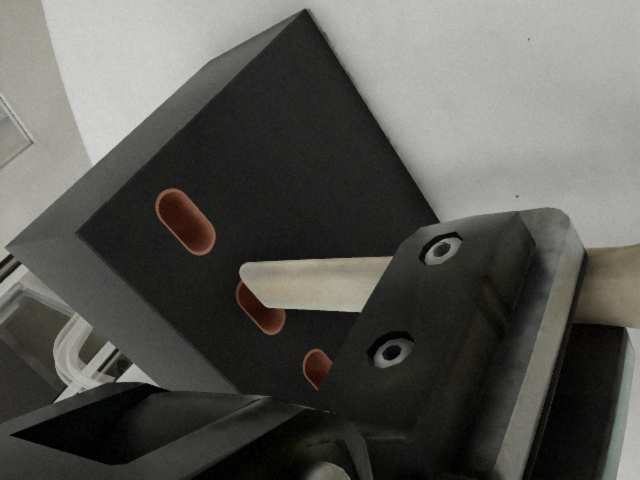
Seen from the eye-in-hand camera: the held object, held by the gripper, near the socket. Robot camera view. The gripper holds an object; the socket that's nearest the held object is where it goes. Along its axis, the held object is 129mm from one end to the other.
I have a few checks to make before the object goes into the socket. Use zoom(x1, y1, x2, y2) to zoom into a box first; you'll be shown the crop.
zoom(90, 160, 370, 440)
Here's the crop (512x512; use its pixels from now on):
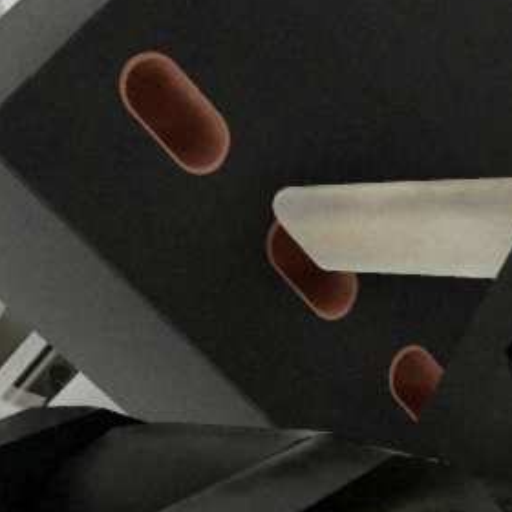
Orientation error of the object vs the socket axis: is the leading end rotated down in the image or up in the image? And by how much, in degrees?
1° up
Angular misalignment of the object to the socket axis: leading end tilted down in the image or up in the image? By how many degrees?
1° up
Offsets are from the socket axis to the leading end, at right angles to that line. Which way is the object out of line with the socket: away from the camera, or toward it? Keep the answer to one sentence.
It is out of line toward the camera.
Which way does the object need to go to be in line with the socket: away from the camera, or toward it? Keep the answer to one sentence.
It needs to go away from the camera.
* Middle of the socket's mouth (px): [313, 266]
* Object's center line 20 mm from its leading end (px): [412, 230]
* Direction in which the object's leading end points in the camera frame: [-0.67, 0.05, 0.74]
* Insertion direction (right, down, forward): [-0.68, 0.07, 0.73]
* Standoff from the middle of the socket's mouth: 5.0 mm
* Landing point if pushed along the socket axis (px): [281, 229]
